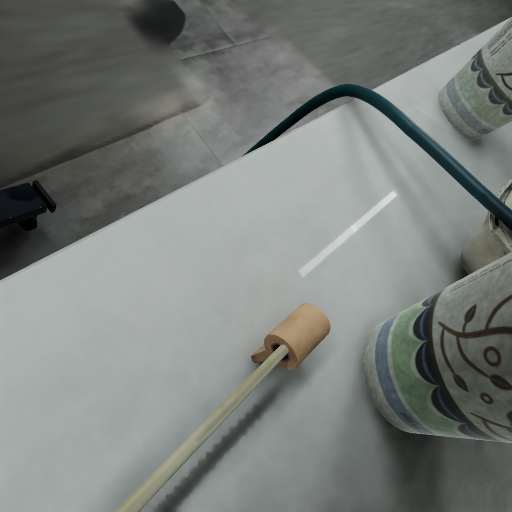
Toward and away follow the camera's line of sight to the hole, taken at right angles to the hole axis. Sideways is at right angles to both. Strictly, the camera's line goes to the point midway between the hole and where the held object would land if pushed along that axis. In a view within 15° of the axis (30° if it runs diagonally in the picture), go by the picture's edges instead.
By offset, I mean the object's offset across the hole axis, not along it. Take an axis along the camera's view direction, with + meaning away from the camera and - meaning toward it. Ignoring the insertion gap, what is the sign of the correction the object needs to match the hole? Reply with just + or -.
+
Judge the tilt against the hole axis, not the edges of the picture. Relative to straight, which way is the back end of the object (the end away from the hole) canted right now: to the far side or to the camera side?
Far side
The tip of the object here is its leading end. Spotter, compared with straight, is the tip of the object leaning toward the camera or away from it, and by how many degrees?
Toward the camera, 4°
